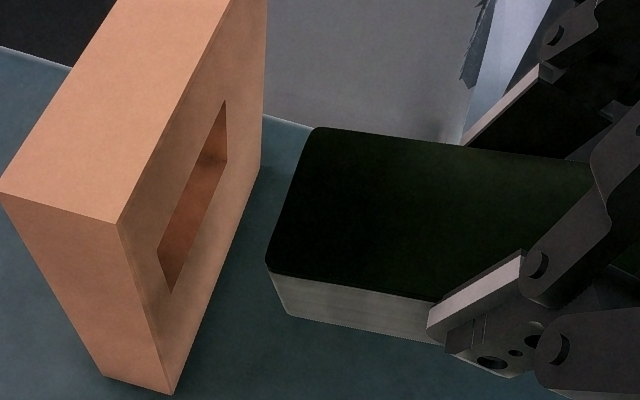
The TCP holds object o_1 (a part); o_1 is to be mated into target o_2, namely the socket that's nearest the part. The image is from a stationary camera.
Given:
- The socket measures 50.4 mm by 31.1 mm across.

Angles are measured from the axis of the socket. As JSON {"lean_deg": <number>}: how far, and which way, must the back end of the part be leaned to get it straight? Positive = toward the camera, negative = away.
{"lean_deg": -10}
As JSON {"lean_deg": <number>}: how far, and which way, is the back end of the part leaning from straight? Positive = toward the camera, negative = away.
{"lean_deg": 10}
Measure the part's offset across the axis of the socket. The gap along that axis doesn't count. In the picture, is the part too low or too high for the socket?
It's too high in the picture.
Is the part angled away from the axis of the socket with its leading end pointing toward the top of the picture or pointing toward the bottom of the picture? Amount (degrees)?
6 degrees down
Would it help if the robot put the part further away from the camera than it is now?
No
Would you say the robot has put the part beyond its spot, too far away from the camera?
Yes
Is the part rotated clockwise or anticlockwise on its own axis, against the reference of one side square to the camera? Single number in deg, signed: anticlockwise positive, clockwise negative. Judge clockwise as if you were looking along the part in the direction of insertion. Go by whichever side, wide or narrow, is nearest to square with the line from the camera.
-34
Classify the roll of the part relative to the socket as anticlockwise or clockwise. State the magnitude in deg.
3 degrees clockwise
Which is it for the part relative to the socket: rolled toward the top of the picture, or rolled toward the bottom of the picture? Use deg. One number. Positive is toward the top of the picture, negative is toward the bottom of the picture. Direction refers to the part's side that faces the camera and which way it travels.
3
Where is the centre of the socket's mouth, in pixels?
(197, 199)
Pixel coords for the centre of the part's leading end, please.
(293, 219)
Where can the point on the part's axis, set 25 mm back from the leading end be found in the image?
(380, 234)
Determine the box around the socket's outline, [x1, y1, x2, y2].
[156, 97, 227, 301]
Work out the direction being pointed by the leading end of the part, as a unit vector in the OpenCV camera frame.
[-0.96, -0.15, 0.22]
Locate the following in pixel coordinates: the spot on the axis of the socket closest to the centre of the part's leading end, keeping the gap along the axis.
(291, 225)
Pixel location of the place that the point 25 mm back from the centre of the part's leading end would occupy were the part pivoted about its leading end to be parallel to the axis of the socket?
(379, 243)
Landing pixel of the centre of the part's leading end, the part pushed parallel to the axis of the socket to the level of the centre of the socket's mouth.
(201, 194)
